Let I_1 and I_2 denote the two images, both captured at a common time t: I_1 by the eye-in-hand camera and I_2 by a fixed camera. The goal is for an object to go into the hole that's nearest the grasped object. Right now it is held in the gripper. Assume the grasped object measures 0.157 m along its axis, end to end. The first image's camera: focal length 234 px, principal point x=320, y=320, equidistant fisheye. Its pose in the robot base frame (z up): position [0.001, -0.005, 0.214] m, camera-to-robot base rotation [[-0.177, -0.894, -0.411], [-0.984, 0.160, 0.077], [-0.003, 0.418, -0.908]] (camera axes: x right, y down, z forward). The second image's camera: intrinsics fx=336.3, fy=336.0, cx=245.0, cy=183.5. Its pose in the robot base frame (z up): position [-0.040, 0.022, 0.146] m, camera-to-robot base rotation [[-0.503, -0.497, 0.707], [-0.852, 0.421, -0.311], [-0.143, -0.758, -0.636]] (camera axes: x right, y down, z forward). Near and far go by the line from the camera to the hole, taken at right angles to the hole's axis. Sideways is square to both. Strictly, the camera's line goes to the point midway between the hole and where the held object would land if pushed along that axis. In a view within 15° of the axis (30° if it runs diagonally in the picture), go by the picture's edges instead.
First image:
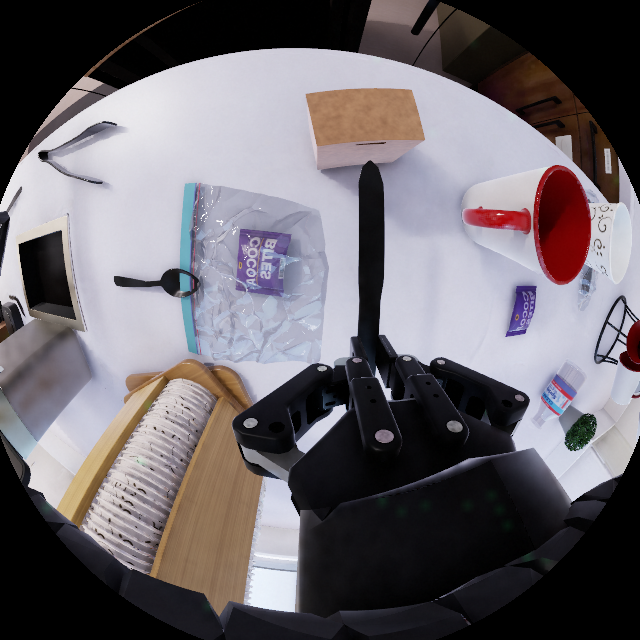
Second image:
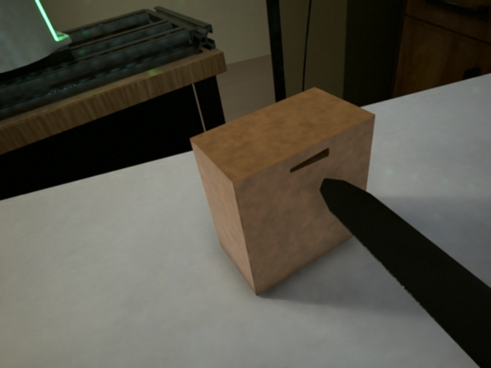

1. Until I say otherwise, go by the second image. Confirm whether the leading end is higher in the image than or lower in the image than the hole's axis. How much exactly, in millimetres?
Lower, 1.9 mm

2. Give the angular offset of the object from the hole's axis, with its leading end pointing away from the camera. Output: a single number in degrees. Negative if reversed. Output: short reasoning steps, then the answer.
If it were straight, the object would be seen about 55° from end-on
It's seen about 46° from end-on
Its tail end leans 55 - 46 = 9° towards the camera, so its leading end points away from the camera
Answer: 9

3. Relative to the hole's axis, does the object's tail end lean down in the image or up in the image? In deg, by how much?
Down, 5°

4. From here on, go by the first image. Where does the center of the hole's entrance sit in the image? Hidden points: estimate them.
x=370, y=144

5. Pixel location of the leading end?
x=370, y=160

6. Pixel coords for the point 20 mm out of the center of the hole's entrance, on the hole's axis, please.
x=376, y=172

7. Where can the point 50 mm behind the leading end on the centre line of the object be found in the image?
x=371, y=236

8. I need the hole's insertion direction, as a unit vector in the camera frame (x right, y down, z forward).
[-0.18, -0.89, -0.41]

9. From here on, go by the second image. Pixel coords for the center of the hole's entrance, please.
x=310, y=162

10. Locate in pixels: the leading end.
x=324, y=178

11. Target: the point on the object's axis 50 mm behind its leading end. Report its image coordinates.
x=431, y=277

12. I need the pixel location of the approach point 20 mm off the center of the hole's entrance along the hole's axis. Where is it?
x=346, y=187

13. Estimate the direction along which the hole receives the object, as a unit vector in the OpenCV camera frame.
[-0.50, -0.50, 0.71]

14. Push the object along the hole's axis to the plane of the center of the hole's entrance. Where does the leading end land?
x=305, y=164

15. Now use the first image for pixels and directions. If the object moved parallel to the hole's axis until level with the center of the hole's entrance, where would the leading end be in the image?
x=366, y=144
